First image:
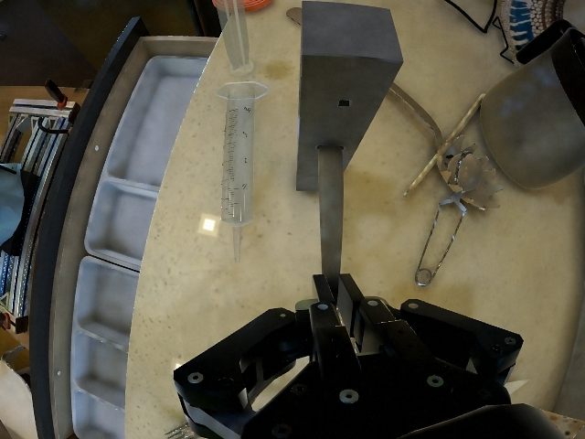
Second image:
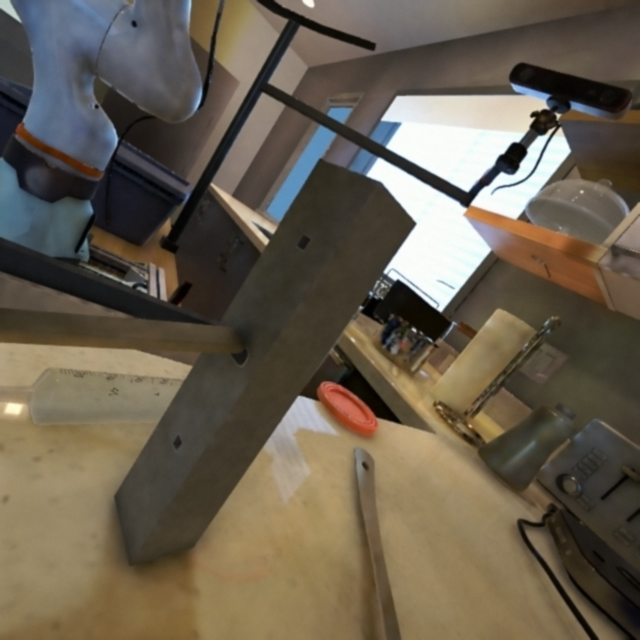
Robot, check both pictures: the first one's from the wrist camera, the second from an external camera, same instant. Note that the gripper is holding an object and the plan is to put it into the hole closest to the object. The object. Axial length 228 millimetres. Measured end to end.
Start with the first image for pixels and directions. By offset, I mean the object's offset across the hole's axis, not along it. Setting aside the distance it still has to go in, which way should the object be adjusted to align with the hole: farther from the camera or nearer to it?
Farther

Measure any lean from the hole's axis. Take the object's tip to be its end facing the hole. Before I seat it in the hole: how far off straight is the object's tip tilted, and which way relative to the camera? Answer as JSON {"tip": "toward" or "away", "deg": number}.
{"tip": "toward", "deg": 9}

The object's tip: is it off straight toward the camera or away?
Toward, by 9°.

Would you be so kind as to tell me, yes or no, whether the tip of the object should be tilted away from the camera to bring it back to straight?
Yes
